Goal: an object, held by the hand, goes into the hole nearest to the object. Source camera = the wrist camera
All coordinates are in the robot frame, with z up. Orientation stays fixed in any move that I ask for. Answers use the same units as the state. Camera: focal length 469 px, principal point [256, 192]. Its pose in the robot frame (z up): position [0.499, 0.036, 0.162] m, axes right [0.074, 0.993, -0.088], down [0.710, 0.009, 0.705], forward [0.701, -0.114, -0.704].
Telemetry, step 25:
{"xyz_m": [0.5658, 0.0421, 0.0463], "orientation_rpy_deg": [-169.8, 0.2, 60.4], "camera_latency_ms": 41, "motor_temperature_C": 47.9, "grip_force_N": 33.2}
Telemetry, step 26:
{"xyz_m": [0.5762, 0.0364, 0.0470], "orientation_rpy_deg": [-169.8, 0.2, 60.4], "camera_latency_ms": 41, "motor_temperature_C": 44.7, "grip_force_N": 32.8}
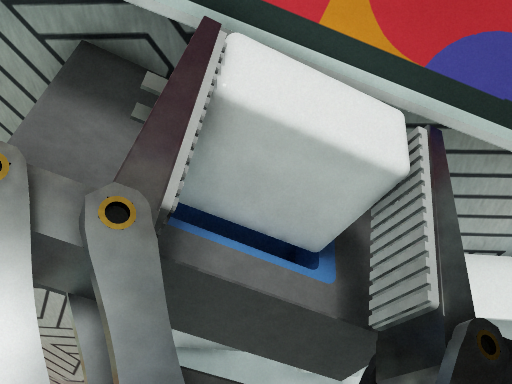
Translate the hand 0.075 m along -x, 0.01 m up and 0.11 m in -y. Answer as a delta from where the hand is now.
[-0.0750, -0.1100, 0.0100]

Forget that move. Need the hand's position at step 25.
[0.5658, 0.0421, 0.0463]
